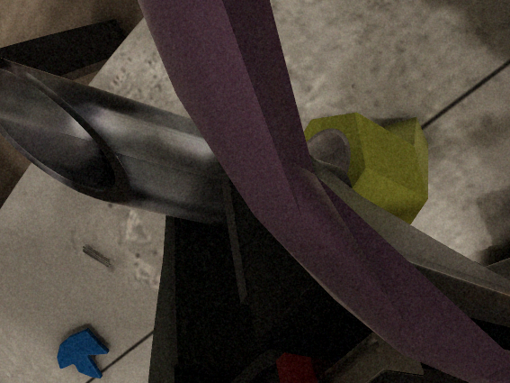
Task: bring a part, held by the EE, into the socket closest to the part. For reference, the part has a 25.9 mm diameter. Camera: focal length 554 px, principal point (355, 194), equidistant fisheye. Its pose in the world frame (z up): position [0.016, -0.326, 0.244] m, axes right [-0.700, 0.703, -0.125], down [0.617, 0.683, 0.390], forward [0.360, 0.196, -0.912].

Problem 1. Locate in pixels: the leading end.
(324, 205)
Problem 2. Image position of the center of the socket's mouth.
(318, 170)
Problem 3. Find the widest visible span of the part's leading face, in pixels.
83
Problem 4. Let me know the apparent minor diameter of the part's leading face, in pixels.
53
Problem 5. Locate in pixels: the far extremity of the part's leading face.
(301, 194)
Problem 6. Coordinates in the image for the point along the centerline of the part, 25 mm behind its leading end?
(259, 188)
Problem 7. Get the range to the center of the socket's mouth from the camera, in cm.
19.3 cm
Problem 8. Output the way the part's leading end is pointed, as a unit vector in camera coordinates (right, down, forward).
[0.71, 0.21, 0.68]
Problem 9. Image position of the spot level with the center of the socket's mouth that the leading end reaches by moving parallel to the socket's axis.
(337, 210)
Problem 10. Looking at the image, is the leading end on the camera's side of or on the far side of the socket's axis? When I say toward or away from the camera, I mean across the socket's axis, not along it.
camera's side
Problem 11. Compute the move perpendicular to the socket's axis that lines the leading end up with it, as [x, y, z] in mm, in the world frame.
[1.6, -11.6, -17.3]
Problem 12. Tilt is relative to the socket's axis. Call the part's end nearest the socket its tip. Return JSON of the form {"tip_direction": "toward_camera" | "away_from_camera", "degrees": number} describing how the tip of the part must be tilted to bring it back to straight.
{"tip_direction": "toward_camera", "degrees": 2}
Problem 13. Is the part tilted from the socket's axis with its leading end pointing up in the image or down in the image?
up
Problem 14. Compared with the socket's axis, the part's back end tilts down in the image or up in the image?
down
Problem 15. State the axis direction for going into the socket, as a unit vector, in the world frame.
[-0.06, 0.83, -0.56]
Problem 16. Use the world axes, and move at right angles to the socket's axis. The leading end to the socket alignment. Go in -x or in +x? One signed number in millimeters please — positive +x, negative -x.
+2
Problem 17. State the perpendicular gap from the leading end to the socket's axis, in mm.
21
